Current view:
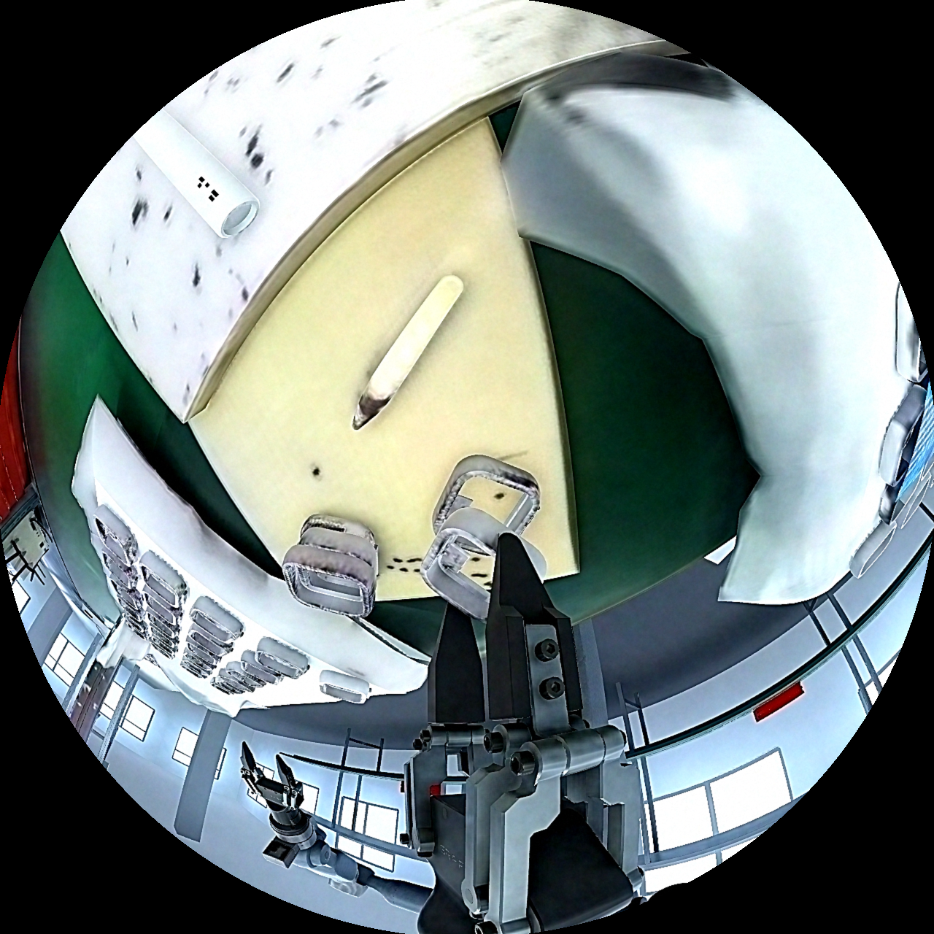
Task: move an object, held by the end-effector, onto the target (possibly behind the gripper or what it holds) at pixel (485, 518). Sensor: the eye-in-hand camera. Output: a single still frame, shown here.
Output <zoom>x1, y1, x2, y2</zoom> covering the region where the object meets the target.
<zoom>380, 430, 610, 660</zoom>
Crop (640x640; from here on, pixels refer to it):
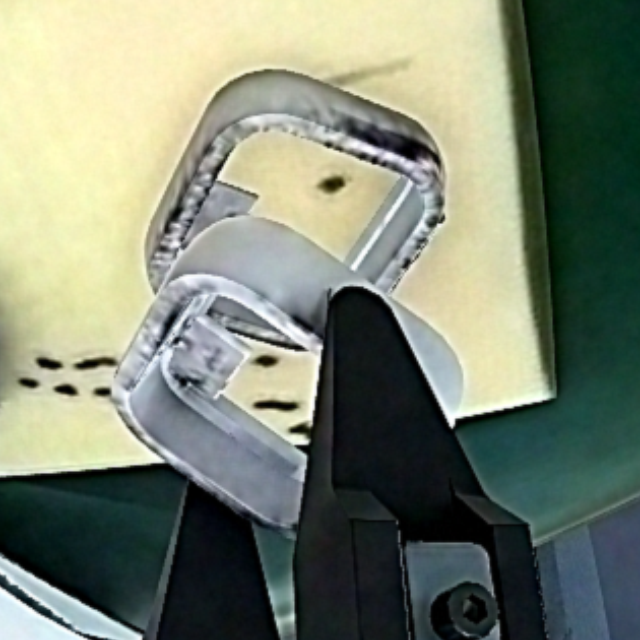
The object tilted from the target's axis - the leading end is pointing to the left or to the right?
right
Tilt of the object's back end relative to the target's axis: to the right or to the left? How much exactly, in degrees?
27° left
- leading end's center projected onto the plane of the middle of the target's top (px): (286, 254)
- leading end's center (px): (289, 370)
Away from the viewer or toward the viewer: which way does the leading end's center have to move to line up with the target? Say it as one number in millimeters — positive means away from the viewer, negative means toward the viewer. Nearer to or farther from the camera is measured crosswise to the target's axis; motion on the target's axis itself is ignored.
-1.9
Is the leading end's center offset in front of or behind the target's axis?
behind
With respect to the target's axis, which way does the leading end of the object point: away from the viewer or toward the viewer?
away
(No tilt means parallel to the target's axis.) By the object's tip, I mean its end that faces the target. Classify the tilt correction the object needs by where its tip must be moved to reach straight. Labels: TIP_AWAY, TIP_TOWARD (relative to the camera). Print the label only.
TIP_TOWARD
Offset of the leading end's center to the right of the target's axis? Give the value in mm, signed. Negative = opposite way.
-1.0
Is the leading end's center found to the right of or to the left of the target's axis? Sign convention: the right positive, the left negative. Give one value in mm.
-1.0
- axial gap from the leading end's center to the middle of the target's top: 25.6 mm
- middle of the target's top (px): (292, 245)
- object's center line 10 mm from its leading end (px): (258, 417)
